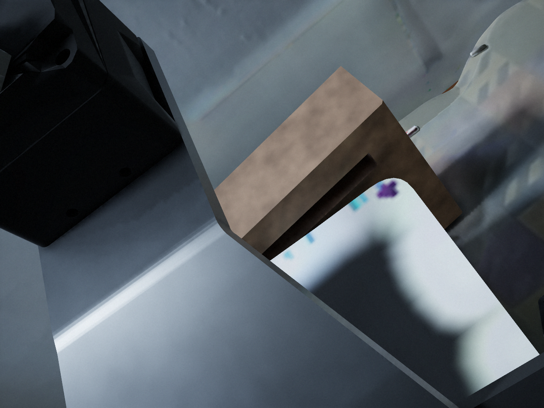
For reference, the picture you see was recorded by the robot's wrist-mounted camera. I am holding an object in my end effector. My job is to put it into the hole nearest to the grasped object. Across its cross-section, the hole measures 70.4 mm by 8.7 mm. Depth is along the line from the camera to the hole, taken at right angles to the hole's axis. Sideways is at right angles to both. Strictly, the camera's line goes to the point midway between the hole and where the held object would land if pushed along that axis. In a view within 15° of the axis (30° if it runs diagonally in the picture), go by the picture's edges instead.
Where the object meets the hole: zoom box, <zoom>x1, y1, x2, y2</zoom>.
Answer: <zoom>150, 20, 460, 330</zoom>
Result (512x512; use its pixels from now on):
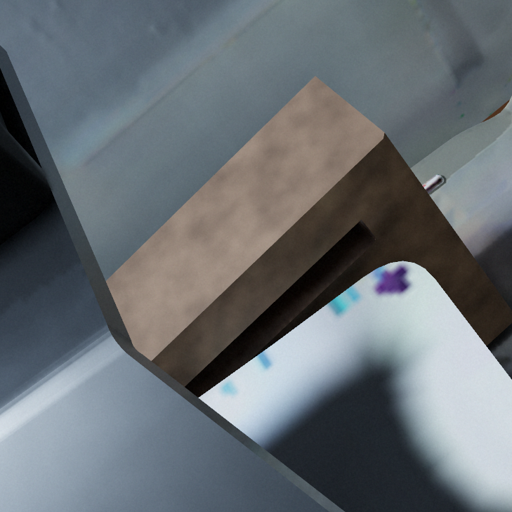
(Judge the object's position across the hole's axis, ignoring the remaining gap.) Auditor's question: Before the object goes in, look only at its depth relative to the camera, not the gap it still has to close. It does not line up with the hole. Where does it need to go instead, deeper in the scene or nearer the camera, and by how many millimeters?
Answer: Nearer the camera, 4.1 mm
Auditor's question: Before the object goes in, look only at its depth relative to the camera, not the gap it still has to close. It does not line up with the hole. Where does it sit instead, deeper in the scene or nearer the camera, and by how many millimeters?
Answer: Deeper in the scene, 4.1 mm
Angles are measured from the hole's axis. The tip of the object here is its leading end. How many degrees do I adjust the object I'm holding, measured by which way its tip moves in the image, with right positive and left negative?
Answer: -9°
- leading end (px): (282, 349)
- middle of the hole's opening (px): (248, 344)
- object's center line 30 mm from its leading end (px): (339, 455)
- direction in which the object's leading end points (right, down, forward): [-0.31, -0.66, 0.68]
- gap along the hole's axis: 3.6 mm
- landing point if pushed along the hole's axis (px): (273, 338)
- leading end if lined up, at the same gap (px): (256, 354)
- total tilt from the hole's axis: 9°
